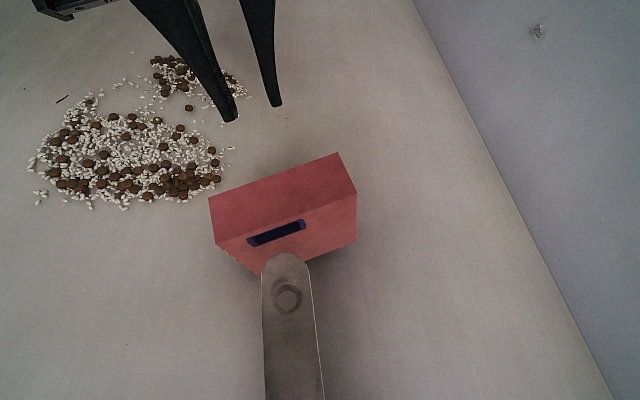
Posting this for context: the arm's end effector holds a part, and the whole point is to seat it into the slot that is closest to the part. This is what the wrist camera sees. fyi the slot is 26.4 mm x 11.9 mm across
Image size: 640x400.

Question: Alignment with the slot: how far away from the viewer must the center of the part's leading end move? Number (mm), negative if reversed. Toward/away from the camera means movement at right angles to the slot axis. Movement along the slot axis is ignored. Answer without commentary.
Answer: 0.1
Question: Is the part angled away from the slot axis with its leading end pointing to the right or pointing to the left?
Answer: Right
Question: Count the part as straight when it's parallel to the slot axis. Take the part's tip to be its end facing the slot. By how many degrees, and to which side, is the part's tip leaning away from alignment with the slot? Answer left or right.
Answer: 11 degrees, right
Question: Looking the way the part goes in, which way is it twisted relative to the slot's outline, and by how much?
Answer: Clockwise, 11°
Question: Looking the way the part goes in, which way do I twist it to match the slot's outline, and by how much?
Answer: Counterclockwise, 11°
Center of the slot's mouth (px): [277, 233]
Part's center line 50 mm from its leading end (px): [292, 362]
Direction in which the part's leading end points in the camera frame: [-0.14, -0.84, 0.52]
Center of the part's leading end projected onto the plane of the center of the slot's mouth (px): [277, 233]
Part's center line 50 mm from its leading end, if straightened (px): [313, 356]
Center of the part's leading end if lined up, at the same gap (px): [283, 254]
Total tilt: 11°
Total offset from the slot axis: 0.1 mm
